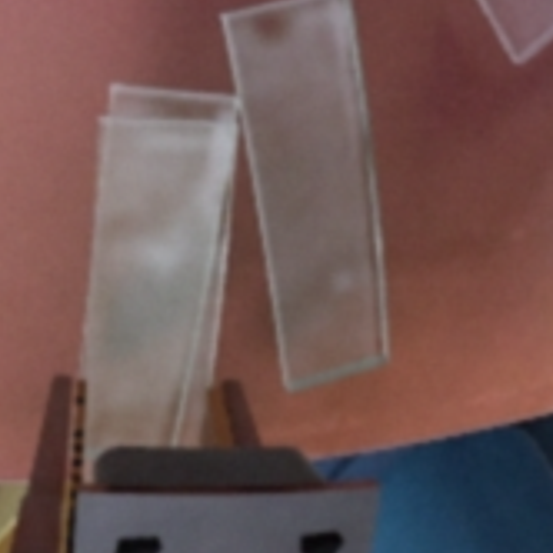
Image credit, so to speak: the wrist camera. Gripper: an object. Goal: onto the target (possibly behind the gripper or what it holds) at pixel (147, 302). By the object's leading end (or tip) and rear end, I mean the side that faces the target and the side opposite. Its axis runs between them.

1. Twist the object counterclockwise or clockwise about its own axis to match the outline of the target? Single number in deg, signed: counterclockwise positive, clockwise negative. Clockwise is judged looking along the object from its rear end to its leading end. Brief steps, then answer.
Across its leading end, its midline runs from [87, 338] to [213, 341]
Matched to the target, that would run from [87, 335] to [212, 344]
So it's rolled about 3° counterclockwise
Answer: -3
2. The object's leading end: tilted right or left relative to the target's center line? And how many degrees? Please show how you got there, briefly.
Leading end at [150, 340]
10 mm back along its center line: [154, 363]
If it were straight, that would be at [155, 368]
The difference has a component of 0.5 px left
At about 5.16 px/mm, that's 0.5 / 5.16 = 0.1 mm
Its rear end leans asin(0.1 / 10) = 1° that way, so its leading end points right
Answer: 1° right
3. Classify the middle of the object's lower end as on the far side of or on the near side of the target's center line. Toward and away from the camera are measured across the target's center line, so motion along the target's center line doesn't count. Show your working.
Leading end at [150, 340], target at [147, 302]
Gap along the axis ≈ 8.2 mm
Pushed straight on, it lands at [147, 319]
Its miss has a component of 17.2 px to the far side
Scale that way ≈ 3.92 px/mm
Offset = 17.2 / 3.92 = 4.4 mm
Answer: Far side
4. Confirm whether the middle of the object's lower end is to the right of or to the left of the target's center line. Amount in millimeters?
0.8 mm left
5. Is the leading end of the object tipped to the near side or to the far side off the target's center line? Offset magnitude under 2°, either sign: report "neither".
Far side
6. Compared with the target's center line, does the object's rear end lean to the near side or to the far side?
Near side
